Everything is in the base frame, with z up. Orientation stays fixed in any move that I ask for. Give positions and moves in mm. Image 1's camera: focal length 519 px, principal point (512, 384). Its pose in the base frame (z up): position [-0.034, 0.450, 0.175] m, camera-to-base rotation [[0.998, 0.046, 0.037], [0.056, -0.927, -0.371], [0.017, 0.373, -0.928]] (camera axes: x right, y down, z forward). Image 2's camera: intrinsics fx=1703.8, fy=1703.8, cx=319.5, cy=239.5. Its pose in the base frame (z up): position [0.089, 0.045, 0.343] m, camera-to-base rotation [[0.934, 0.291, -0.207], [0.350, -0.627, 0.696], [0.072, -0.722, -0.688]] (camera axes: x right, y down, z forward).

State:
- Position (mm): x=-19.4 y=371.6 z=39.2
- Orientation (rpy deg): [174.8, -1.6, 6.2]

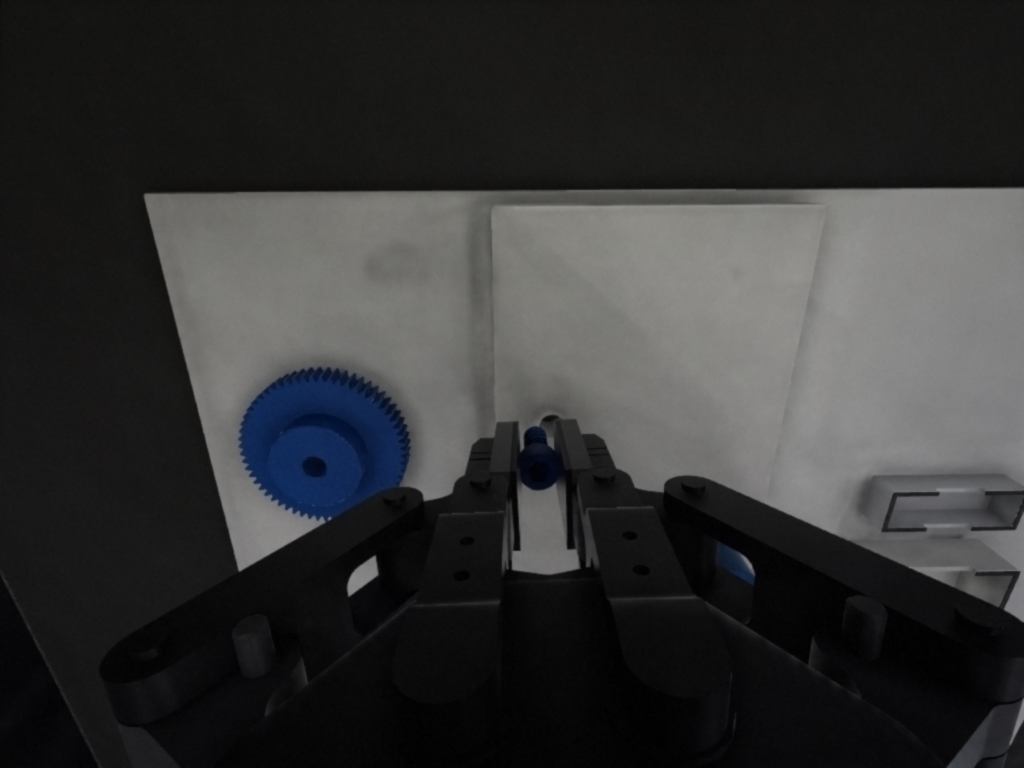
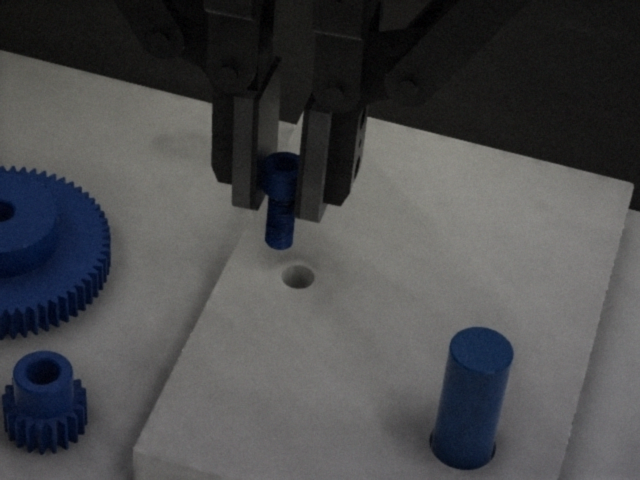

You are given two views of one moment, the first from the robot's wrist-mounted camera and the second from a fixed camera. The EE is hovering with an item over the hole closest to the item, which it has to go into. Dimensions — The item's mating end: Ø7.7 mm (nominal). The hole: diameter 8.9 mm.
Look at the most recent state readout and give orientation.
[174.8, -1.6, 6.2]
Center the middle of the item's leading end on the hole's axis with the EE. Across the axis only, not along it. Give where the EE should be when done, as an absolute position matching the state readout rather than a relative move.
x=-12.6 y=370.6 z=39.2
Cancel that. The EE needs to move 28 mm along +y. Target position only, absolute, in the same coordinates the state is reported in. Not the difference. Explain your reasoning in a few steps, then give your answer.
Now at x=-19.4 y=371.6 z=39.2
Move by x=0.0 y=28.0 z=0.0
x: -19.4 + 0.0 = -19.4
y: 371.6 + 28.0 = 399.6
z: 39.2 + 0.0 = 39.2
So: x=-19.4 y=399.6 z=39.2
